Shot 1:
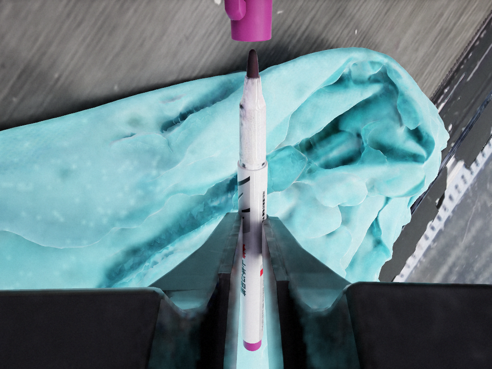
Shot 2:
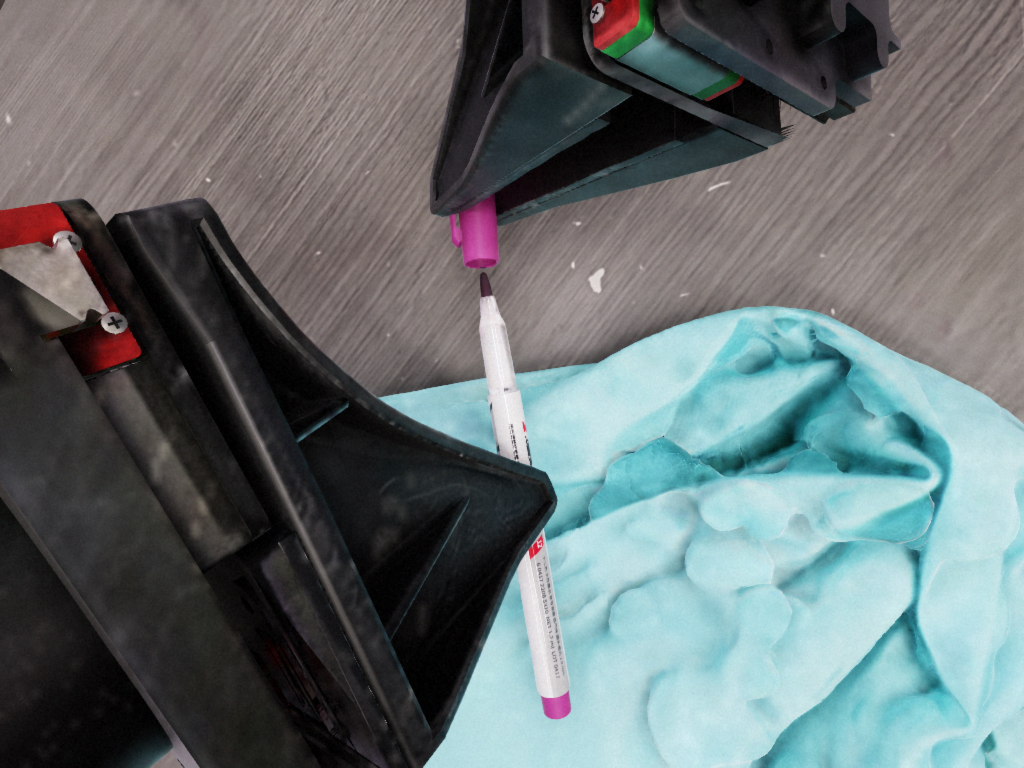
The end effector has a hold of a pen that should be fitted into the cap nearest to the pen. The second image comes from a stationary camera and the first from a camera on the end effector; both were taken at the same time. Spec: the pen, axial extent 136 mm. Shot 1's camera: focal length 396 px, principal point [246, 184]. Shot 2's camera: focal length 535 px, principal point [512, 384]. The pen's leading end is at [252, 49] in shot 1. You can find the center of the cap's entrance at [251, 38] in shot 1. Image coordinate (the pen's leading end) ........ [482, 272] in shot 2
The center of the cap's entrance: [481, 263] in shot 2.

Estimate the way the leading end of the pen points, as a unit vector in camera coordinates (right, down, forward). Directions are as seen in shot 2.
[-0.17, -0.98, -0.05]

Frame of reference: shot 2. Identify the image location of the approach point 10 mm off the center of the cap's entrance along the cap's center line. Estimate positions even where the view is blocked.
[484, 296]

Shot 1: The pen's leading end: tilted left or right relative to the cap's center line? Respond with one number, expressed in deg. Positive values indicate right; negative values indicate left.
0

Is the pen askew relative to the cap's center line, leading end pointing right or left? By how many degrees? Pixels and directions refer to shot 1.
0°

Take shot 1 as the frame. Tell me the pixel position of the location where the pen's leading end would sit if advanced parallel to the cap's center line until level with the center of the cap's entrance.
[252, 38]

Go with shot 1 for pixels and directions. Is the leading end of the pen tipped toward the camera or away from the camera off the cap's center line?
toward

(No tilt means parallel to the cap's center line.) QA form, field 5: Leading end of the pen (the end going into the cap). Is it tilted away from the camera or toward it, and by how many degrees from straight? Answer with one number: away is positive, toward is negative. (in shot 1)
-8°

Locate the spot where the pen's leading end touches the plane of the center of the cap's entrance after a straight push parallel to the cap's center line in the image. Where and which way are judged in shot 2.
[482, 263]

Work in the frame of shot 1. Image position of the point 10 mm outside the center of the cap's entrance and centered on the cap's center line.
[251, 76]

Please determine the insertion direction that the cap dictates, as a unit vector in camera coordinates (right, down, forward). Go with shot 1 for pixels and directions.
[-0.01, -0.89, -0.46]

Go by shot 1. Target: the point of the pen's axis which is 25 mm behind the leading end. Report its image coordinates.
[252, 131]

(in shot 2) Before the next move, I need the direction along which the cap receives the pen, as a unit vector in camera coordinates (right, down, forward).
[-0.08, -1.00, 0.05]

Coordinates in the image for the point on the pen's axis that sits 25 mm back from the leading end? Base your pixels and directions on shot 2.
[497, 355]

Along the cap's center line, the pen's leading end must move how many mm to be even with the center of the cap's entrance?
2.7 mm
